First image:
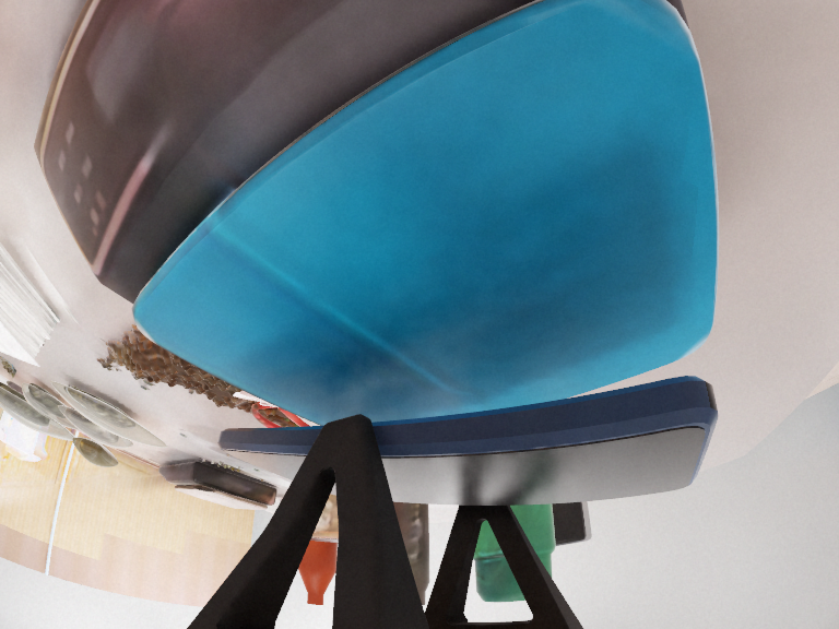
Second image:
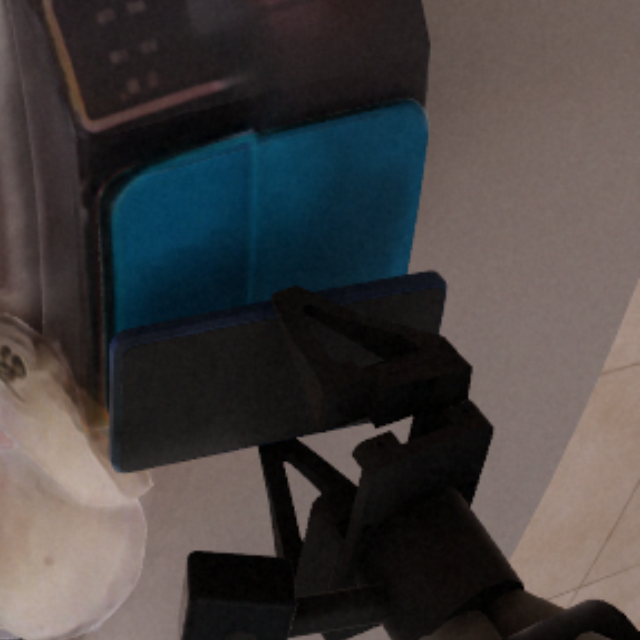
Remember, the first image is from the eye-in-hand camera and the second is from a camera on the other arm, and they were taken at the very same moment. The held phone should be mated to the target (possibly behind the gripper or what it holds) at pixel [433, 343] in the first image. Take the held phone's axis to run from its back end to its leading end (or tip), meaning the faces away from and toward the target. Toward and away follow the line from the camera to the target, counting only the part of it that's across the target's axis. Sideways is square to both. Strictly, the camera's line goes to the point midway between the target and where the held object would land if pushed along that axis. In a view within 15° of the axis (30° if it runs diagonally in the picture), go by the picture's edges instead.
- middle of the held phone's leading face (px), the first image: [430, 460]
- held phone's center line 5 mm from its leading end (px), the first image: [428, 475]
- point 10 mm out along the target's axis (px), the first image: [434, 372]
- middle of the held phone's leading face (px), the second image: [277, 365]
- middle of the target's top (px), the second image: [274, 271]
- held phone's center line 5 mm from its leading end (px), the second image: [281, 373]
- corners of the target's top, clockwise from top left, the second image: [105, 188], [435, 92], [395, 341], [105, 441]
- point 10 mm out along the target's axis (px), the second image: [286, 286]
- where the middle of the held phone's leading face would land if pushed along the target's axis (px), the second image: [242, 319]
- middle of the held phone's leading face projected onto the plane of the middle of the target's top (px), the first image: [429, 384]

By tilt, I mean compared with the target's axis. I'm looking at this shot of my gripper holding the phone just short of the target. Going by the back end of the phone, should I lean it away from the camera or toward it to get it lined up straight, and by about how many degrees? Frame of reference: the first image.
Toward the camera, 2°

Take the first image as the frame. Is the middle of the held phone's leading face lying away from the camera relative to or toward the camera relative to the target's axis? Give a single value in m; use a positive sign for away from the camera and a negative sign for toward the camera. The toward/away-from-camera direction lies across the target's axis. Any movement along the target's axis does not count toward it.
0.0275

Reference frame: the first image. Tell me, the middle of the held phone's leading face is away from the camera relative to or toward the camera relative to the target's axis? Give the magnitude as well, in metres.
away, 0.0275 m

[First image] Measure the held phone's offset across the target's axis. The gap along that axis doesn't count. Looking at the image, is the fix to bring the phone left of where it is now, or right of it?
The fix is to bring it right.

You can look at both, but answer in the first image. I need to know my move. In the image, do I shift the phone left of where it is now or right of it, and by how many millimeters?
Right of it, 1.6 mm

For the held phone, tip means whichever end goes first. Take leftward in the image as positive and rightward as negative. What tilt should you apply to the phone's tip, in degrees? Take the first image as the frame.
8°

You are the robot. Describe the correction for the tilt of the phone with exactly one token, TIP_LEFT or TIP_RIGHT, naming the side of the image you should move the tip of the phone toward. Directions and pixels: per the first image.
TIP_LEFT

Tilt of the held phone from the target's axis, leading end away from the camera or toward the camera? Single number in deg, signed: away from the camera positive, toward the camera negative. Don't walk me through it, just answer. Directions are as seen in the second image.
7

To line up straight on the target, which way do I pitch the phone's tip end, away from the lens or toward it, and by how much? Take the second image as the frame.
Toward the lens, 7°
